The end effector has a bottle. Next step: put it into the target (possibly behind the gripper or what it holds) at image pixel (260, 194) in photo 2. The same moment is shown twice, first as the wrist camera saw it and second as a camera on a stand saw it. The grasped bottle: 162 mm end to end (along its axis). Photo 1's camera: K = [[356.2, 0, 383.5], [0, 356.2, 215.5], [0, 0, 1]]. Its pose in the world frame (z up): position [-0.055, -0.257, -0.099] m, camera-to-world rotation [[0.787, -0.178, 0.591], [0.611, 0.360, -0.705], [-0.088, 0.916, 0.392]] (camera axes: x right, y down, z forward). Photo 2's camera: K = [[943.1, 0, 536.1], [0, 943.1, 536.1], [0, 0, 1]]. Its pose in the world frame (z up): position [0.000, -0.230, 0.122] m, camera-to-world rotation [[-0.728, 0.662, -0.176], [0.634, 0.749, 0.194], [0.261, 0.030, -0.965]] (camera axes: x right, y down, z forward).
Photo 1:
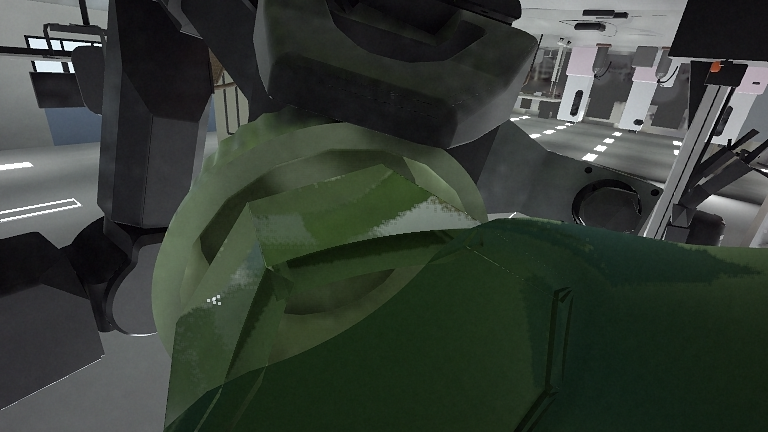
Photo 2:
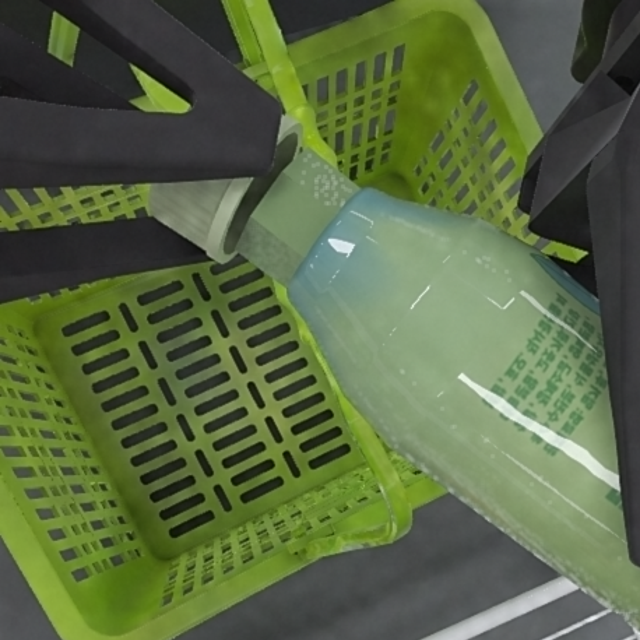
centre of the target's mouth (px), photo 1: (347, 290)
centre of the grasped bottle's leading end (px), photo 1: (349, 309)
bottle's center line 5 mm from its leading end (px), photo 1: (370, 346)
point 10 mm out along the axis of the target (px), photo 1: (382, 369)
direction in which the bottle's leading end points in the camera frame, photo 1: [-0.42, -0.36, 0.83]
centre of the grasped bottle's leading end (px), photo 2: (273, 200)
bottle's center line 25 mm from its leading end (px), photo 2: (374, 280)
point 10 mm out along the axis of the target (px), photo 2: (304, 223)
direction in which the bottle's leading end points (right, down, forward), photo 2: [-0.77, -0.58, -0.26]
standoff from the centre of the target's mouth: 2.8 mm
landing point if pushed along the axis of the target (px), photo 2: (261, 192)
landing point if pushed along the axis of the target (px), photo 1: (341, 291)
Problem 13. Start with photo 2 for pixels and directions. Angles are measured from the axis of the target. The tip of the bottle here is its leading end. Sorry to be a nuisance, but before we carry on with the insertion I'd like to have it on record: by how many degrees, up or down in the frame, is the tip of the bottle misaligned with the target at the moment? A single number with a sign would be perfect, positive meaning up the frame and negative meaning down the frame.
+4.9°
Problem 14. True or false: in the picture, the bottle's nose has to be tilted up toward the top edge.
False
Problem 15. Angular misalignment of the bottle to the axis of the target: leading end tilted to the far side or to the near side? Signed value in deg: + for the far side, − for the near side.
-1.1
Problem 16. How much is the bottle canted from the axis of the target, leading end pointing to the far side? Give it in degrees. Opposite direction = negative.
-1.1
